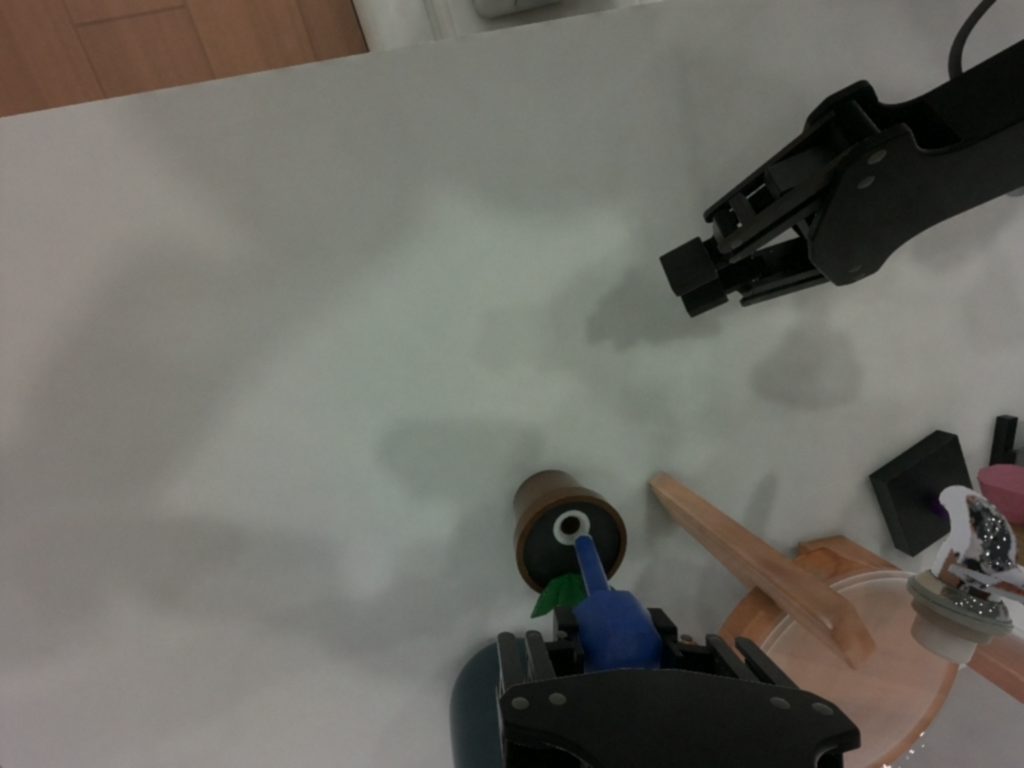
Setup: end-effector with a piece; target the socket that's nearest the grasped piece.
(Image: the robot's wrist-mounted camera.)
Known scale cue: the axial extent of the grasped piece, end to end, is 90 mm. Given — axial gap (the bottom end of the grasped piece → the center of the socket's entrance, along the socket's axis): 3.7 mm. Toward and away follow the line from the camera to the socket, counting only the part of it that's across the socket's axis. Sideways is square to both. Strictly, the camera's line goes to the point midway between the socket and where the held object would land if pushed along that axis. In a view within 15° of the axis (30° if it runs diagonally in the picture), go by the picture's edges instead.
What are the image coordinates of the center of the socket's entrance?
x=571, y=527
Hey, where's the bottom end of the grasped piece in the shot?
x=581, y=536
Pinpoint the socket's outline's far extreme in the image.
x=577, y=537
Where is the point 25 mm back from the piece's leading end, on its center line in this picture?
x=590, y=563
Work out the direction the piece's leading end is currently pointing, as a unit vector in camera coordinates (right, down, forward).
[-0.01, -0.19, 0.98]
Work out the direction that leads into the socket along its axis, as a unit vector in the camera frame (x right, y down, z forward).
[-0.17, -0.20, 0.97]
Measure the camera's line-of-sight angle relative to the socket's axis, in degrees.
35 deg
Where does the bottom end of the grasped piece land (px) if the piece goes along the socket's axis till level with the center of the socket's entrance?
x=579, y=533
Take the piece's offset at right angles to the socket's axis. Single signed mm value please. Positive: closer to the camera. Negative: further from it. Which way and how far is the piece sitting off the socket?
-5.9
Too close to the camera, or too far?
Too far.
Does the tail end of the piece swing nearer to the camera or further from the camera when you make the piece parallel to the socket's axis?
further
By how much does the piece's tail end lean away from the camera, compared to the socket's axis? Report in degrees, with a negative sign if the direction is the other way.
-5
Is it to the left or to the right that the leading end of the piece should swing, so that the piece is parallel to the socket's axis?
left
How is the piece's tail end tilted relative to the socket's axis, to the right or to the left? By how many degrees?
left, 8 deg
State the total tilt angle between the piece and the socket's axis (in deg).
9 deg
